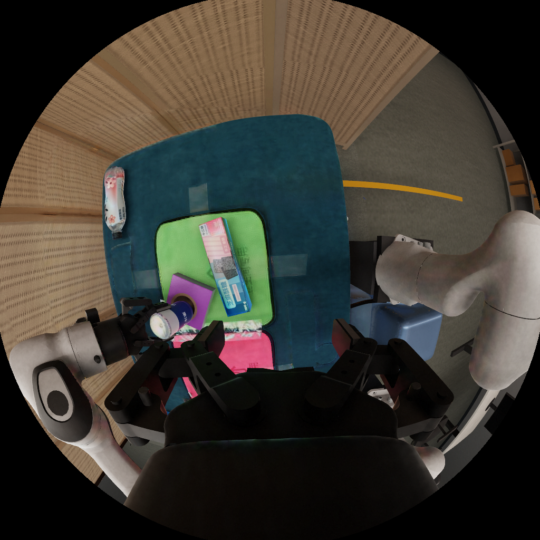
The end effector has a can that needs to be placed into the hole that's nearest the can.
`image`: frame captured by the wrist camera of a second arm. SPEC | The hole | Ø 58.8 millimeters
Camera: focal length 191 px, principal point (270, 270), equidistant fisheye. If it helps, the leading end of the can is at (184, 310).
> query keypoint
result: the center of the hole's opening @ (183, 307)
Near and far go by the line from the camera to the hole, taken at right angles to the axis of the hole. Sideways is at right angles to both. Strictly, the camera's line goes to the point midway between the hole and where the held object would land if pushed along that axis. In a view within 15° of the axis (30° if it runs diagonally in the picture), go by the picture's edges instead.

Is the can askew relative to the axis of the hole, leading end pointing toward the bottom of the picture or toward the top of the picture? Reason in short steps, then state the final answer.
Leading end at (184, 310)
50 mm back along its center line: (172, 318)
If it were straight, that would be at (175, 318)
The difference has a component of 2.0 px toward the top of the picture
At about 0.47 px/mm, that's 2.0 / 0.47 = 4.3 mm
Its tail end leans asin(4.3 / 50) = 5° that way, so its leading end points toward the bottom of the picture
Answer: Down

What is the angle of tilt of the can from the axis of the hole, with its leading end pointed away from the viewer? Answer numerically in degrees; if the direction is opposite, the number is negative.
-6
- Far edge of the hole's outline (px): (176, 313)
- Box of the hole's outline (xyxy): [173, 295, 194, 318]
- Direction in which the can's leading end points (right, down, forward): [0.13, -0.15, 0.98]
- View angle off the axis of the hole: 32°
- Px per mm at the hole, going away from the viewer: 0.3

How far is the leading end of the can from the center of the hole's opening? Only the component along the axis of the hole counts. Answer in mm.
Can't tell exactly at this size: probably 4 to 53 mm. A closer look would settle it.
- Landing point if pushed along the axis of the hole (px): (186, 309)
